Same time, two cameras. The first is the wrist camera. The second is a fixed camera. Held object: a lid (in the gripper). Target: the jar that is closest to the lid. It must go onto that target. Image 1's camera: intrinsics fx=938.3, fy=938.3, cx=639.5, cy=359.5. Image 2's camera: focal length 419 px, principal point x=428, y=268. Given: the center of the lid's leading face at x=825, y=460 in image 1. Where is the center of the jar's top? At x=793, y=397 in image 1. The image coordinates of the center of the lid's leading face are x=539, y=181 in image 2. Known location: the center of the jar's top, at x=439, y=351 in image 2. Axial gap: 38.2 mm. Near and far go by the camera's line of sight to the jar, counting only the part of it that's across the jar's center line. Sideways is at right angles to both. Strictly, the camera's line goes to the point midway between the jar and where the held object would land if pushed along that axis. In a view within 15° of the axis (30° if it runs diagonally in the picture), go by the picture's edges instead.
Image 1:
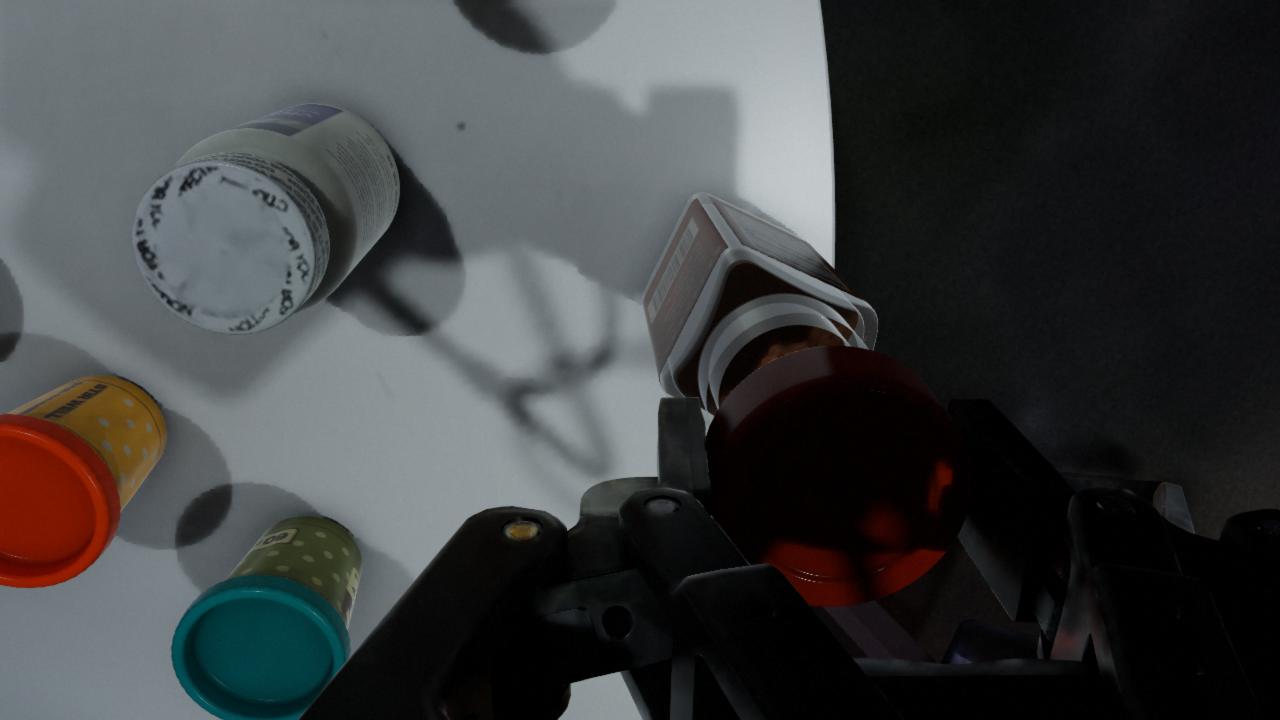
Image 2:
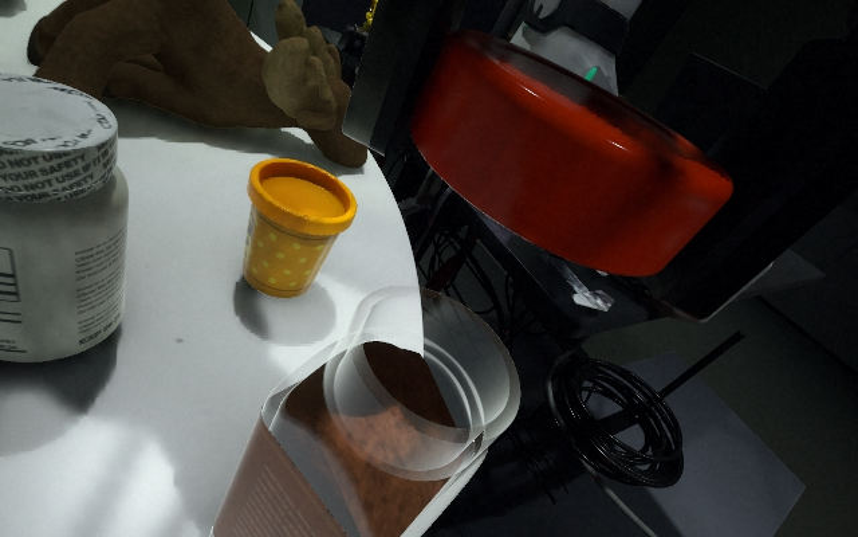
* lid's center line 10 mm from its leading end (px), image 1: x=836, y=488
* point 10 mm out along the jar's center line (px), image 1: x=803, y=415
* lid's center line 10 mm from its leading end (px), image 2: x=576, y=123
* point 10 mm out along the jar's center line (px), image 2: x=463, y=318
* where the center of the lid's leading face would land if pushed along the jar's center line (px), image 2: x=432, y=334
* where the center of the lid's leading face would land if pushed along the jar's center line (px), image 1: x=782, y=382

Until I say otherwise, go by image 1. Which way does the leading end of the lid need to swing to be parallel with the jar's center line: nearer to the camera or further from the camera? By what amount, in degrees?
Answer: 0°

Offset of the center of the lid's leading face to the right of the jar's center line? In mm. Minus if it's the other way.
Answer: 0

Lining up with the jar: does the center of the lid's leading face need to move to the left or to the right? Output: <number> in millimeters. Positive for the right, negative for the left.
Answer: 0

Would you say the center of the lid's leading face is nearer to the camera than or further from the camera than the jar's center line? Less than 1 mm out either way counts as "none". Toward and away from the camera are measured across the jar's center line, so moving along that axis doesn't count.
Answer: nearer

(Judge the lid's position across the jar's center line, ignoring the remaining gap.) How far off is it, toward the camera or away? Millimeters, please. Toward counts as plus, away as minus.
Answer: +4 mm

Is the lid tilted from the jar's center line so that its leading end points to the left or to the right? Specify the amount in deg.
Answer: 3° right

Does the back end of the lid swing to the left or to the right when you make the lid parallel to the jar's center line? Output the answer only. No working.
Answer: right

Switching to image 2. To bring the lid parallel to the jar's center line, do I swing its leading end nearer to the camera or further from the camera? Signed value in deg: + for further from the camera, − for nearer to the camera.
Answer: -2

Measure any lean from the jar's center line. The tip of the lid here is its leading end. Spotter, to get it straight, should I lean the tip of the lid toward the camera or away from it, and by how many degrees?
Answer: Toward the camera, 2°

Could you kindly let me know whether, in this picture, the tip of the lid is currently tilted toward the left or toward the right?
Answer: The tip is tilted toward the right.

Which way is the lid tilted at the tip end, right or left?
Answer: Right
